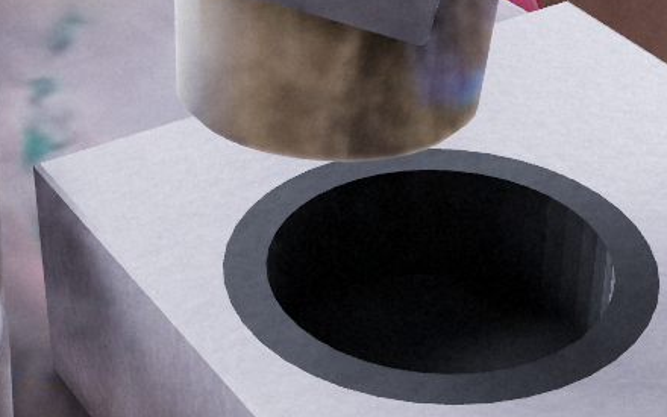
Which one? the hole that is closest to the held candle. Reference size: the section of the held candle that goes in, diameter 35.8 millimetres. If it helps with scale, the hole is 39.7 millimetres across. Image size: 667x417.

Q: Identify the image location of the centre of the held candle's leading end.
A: (325, 108)

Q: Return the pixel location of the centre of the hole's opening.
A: (439, 263)

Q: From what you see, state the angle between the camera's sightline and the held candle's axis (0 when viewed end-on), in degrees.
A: 68.3 deg

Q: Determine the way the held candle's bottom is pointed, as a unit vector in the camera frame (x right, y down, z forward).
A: [-0.04, 0.92, 0.39]

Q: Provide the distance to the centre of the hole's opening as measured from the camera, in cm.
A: 21.0 cm

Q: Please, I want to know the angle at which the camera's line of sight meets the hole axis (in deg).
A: 54.3 deg

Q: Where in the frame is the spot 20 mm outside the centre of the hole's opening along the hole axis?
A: (446, 114)

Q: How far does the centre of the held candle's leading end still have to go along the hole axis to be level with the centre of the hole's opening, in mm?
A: 16.5 mm

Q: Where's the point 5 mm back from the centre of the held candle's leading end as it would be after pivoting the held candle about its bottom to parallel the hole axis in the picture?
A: (325, 70)

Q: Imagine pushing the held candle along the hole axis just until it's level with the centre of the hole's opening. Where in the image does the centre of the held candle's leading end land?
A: (325, 227)

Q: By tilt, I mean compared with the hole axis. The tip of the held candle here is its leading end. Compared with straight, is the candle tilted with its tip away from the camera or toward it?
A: It's tilted with its tip toward the camera.

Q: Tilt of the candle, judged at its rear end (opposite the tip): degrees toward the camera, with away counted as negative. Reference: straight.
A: -9.3°

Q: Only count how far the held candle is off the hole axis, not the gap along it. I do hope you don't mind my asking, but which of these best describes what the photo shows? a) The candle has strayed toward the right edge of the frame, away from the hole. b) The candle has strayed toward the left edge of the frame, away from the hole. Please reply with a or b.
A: b

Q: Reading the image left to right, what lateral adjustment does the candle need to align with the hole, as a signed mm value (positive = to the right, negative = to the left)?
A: +13.4 mm

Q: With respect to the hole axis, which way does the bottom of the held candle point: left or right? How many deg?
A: Left, 2.8 deg

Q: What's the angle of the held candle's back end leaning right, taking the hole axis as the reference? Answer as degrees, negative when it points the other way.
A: +2.8

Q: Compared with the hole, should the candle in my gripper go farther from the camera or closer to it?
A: It should go closer to the camera.

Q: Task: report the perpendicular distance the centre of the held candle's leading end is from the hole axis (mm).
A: 14.9 mm
